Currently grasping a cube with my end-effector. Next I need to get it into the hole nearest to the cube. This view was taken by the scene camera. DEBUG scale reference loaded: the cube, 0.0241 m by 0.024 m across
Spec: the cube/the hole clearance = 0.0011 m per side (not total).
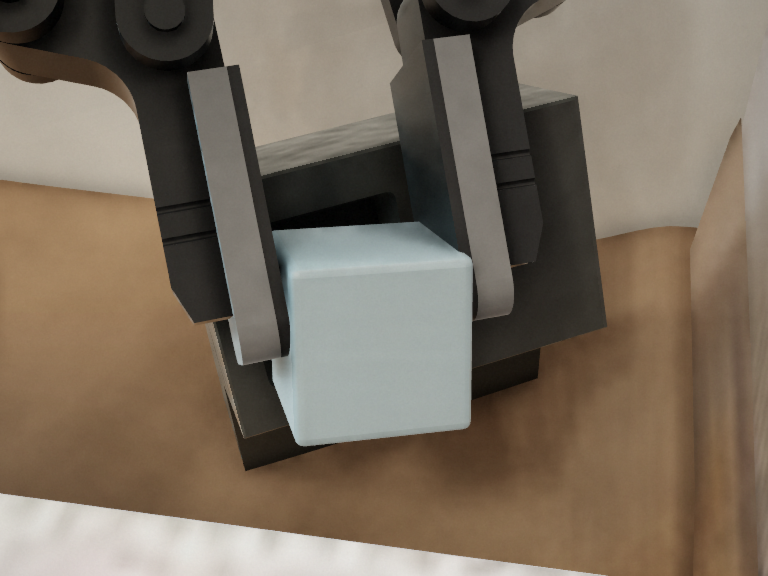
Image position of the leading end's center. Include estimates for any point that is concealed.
(348, 302)
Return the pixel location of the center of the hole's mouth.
(331, 290)
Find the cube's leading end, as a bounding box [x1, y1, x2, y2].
[265, 219, 424, 385]
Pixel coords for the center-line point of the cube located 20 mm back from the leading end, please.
(378, 344)
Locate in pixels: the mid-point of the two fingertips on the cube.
(360, 287)
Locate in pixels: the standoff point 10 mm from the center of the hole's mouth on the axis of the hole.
(347, 308)
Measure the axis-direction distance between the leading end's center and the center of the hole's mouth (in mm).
8.0 mm
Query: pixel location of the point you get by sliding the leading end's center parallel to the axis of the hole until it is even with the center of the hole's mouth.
(335, 288)
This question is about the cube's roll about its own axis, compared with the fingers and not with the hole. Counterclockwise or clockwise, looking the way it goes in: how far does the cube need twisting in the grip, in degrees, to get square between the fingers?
counterclockwise, 6 degrees
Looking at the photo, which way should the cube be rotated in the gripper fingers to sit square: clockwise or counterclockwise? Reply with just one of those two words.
counterclockwise
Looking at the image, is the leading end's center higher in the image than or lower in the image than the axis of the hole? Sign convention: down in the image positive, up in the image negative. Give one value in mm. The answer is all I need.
-0.3
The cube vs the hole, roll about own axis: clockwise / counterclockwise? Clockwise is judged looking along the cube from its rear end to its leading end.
Clockwise
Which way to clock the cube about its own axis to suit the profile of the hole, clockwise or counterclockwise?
Counterclockwise
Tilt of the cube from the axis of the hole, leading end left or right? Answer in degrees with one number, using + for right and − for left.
3
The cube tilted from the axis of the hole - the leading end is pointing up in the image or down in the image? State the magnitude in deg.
Down, 1°
